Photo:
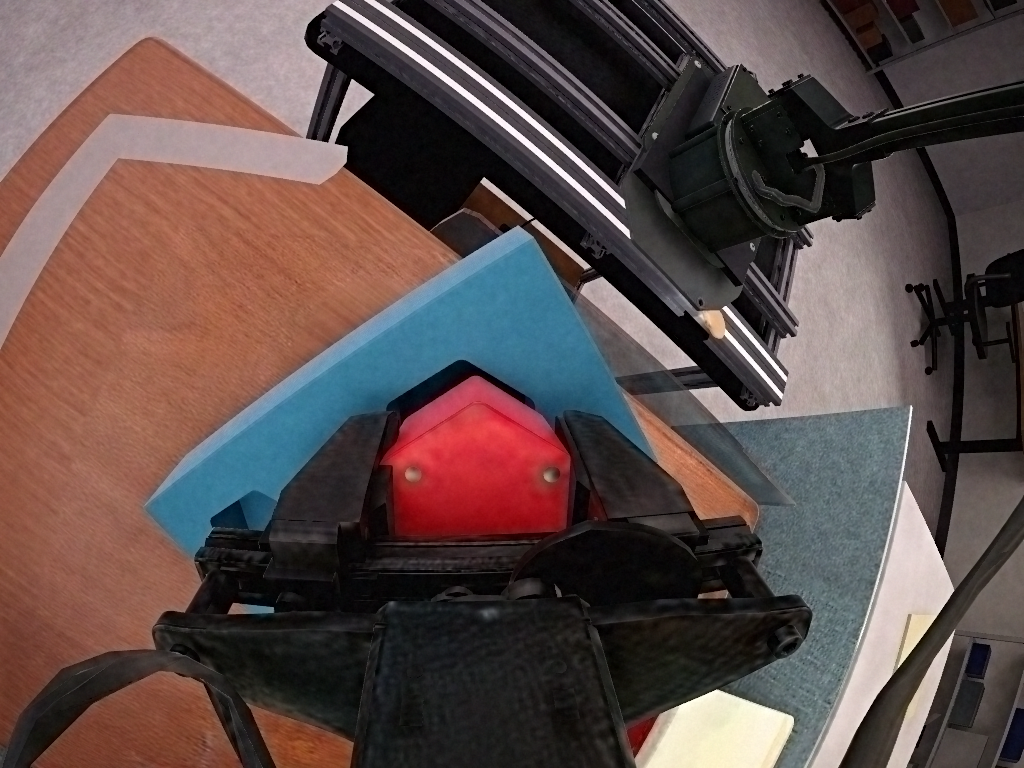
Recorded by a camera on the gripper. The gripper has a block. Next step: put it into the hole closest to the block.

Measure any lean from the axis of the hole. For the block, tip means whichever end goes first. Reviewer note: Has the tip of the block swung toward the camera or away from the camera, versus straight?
The tip has swung 14° away from the camera.
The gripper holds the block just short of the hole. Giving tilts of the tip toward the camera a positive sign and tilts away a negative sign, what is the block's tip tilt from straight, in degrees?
-14°
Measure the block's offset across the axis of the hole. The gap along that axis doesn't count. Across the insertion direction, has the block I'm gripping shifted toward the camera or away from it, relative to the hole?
It has shifted away from the camera.
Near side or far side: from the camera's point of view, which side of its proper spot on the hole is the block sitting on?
Far side
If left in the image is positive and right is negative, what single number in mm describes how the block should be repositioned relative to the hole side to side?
+3 mm
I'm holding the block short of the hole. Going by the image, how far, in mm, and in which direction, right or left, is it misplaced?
3 mm, right
